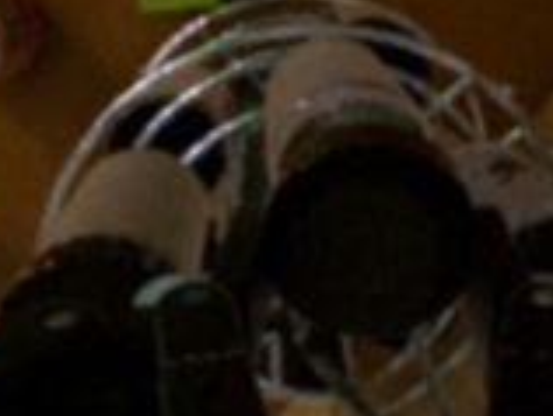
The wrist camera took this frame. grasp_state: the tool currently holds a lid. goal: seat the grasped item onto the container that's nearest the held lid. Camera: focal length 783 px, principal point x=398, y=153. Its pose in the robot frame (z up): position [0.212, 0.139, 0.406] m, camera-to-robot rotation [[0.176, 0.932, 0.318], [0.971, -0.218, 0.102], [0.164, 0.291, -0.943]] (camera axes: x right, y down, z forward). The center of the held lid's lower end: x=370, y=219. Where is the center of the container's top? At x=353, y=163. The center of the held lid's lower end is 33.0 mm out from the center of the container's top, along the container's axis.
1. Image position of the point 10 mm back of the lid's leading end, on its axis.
x=370, y=242

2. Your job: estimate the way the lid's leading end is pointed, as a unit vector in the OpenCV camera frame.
[-0.04, -0.38, 0.92]

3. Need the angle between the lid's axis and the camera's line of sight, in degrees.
27

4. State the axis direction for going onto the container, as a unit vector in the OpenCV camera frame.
[-0.16, -0.29, 0.94]

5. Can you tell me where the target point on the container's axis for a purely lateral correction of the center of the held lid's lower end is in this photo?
x=370, y=210

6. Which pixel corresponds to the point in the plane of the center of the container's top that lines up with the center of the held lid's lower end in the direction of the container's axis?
x=353, y=171

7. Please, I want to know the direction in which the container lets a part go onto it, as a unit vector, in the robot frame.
[0.00, 0.00, -1.00]

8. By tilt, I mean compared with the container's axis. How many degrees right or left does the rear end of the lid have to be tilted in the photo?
8° right.

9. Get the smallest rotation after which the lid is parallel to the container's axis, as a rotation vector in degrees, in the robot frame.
[-8, -4, 0]

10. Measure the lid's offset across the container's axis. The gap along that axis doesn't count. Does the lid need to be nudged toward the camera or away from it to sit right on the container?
Toward it

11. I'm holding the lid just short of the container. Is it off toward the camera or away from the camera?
It's off away from the camera.

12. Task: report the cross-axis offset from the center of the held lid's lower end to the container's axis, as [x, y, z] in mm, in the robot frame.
[-2.0, 0.6, 0.0]
